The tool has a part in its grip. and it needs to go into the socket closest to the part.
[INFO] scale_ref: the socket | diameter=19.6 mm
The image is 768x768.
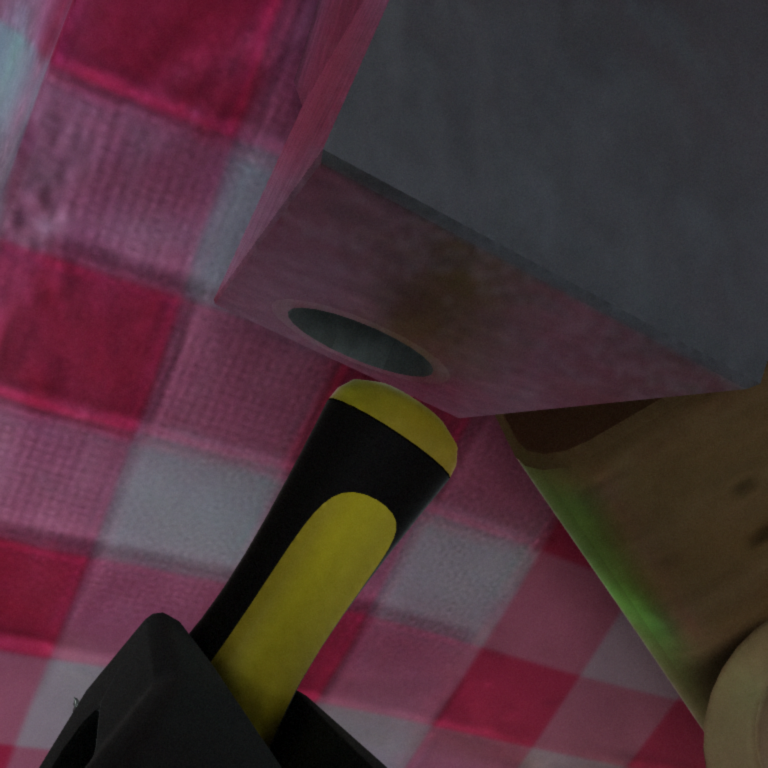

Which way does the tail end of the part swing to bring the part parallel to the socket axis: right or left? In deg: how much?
right, 11 degrees
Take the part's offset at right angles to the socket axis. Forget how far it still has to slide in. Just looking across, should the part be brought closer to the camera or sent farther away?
closer
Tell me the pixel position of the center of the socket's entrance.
(360, 343)
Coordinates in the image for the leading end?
(410, 405)
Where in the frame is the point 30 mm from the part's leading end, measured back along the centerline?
(278, 608)
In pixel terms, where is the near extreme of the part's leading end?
(417, 395)
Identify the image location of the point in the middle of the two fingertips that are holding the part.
(201, 692)
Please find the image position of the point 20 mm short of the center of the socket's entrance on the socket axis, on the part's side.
(298, 491)
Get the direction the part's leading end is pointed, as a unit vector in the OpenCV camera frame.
[0.54, -0.82, 0.18]
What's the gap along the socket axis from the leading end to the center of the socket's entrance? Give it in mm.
4.4 mm
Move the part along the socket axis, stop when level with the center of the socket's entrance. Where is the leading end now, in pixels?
(422, 374)
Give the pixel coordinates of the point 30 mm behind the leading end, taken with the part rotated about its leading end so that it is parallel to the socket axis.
(321, 630)
